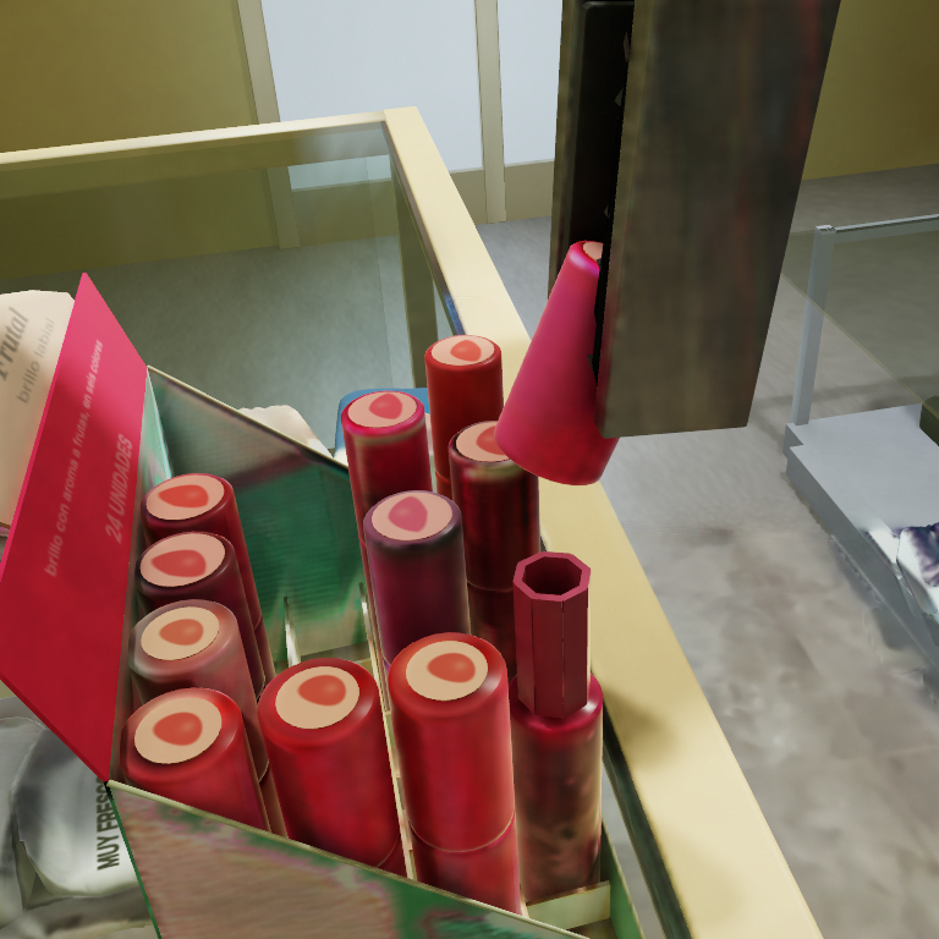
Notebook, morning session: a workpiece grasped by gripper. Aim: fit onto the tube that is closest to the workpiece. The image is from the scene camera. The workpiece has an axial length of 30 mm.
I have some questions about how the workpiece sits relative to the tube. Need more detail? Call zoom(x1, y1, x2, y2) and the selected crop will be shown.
zoom(410, 260, 850, 700)
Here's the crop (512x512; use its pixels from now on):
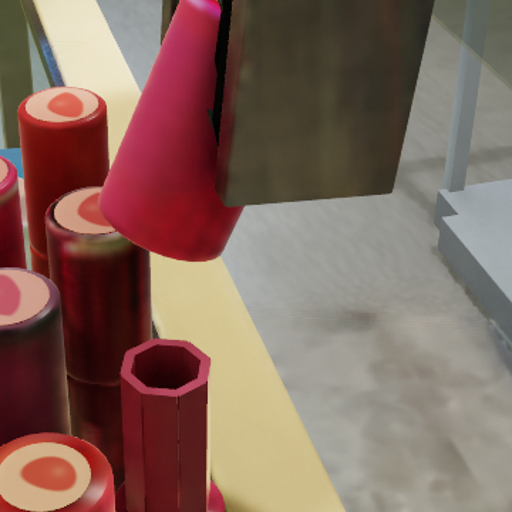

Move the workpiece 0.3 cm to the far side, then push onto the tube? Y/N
No. Swing the workpiece's back end 23° left and 7° to the near side, pivoting on its lower end. Then make that move, and guide it straight on.
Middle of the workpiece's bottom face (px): (159, 225)
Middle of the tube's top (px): (165, 366)
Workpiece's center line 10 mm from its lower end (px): (190, 157)
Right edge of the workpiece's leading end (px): (222, 248)

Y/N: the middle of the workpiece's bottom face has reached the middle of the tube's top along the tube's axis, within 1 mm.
No
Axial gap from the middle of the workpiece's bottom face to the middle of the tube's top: 2.5 cm
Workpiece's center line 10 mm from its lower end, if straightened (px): (158, 156)
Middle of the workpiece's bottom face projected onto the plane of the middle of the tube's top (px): (163, 378)
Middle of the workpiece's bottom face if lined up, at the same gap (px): (162, 214)
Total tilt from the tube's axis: 24°
